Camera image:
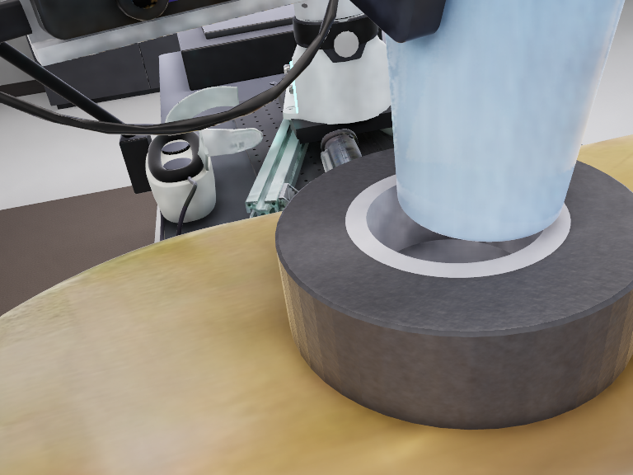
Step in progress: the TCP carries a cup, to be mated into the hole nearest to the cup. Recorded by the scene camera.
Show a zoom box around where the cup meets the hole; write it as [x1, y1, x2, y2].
[273, 0, 633, 360]
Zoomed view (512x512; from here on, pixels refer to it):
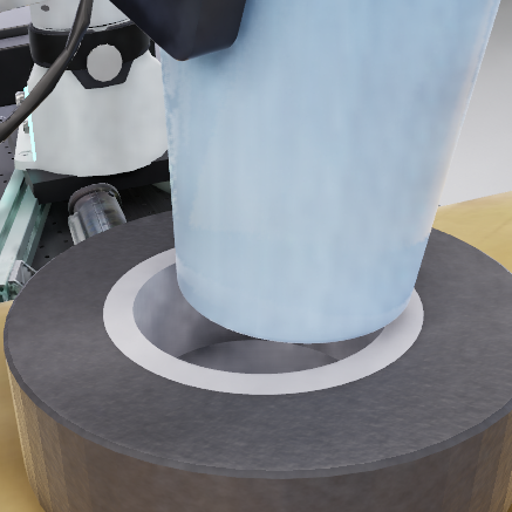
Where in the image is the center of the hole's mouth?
(256, 302)
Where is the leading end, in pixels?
(290, 282)
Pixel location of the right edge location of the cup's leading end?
(410, 288)
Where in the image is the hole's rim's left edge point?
(133, 301)
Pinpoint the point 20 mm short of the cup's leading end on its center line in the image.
(302, 171)
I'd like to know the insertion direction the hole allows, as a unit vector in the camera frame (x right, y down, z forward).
[0.11, 0.84, 0.53]
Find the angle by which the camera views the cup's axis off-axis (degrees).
59
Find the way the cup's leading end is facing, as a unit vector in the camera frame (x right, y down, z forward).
[0.06, 0.82, 0.56]
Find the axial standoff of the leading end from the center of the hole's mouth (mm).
2
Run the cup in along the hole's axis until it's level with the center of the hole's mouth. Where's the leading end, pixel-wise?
(290, 292)
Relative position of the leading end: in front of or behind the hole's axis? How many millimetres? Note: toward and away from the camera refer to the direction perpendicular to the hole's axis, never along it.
4 mm behind
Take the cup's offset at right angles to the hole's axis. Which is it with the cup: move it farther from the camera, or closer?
Move it closer to the camera, 4 mm.
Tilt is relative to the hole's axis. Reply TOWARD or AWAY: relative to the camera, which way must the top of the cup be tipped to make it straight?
AWAY
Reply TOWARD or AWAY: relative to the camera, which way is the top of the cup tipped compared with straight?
TOWARD
